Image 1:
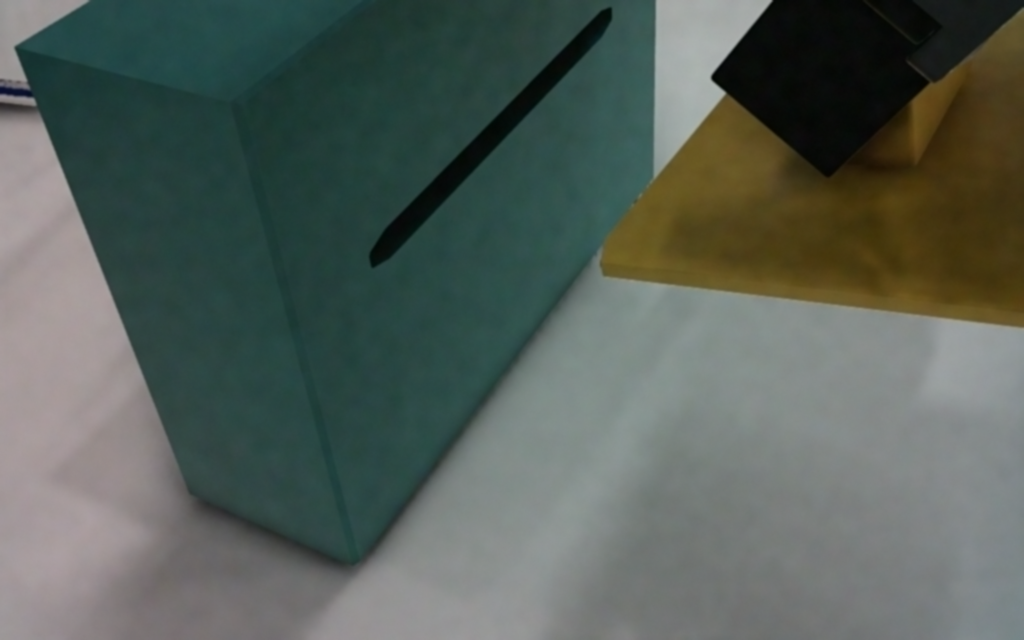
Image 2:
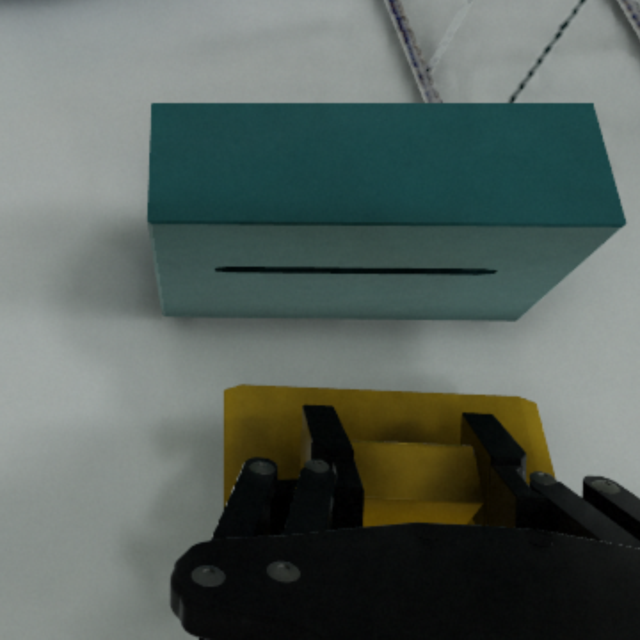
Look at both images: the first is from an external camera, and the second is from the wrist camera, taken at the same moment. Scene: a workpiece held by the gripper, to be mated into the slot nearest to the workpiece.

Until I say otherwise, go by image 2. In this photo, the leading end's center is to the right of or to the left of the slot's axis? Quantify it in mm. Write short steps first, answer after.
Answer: Leading end at (377, 393), slot at (354, 270)
Gap along the axis ≈ 31.3 mm
Pushed straight in, it lands at (364, 261)
Its miss has a component of 10.7 px to the right
Scale that way ≈ 4.03 px/mm
Offset = 10.7 / 4.03 = 2.7 mm
Answer: Right, 2.7 mm

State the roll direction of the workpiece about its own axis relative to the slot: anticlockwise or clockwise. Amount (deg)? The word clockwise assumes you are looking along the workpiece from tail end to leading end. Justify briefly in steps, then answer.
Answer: Across its leading end, its midline runs from (224, 386) to (533, 400)
Matched to the slot, that would run from (224, 388) to (534, 398)
So it's rolled about 1° clockwise
Answer: Clockwise, 1°

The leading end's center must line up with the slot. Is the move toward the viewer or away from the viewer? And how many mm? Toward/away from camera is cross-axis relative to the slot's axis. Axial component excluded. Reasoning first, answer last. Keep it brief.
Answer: Image 2: leading end at (377, 393), slot at (354, 270)
Image 1: leading end at (715, 119), slot at (507, 120)
Let g be the gap along the axis, d the offset away from image 2's camera, and s the offset to the right in image 2
s ≈ 2.6 mm
In image 2 it looks 27.7 mm out along the axis: 0.95 g + 0.31 d = 27.7
In image 1 it looks -6.4 mm across the axis (down is positive): 0.69 d - 0.72 s = -6.4
Solving: g = 31.3 mm, d = -6.6 mm
Answer: Away, 6.6 mm

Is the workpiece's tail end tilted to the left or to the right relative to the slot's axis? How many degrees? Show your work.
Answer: Leading end at (377, 393)
20 mm back along its center line: (389, 485)
If it were straight, that would be at (387, 489)
The difference has a component of 1.8 px to the right
At about 4.75 px/mm, that's 1.8 / 4.75 = 0.4 mm
Its tail end leans asin(0.4 / 20) = 1° that way, so its leading end points to the left
Answer: Right, 1°

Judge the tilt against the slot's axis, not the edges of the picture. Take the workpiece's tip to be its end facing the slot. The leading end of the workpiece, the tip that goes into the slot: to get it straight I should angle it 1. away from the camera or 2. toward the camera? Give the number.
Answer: 2

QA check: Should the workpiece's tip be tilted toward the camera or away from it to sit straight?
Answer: The tip should be tilted 12° toward the camera.
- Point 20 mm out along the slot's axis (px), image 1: (632, 150)
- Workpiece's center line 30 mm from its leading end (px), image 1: (950, 128)
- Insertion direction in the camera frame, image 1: [-0.87, -0.28, 0.40]
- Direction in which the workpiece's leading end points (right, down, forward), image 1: [-0.83, -0.13, 0.54]
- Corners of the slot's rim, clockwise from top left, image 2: (214, 266), (499, 269), (493, 275), (214, 272)
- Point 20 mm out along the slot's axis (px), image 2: (362, 350)
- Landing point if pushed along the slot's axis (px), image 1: (508, 74)

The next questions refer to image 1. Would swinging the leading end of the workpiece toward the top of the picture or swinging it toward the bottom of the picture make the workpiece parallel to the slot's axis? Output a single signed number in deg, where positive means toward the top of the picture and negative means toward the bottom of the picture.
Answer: 9

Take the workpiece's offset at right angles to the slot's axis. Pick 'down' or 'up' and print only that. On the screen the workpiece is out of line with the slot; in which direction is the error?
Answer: up

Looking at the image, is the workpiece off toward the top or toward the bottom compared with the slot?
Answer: It's off toward the top of the image.
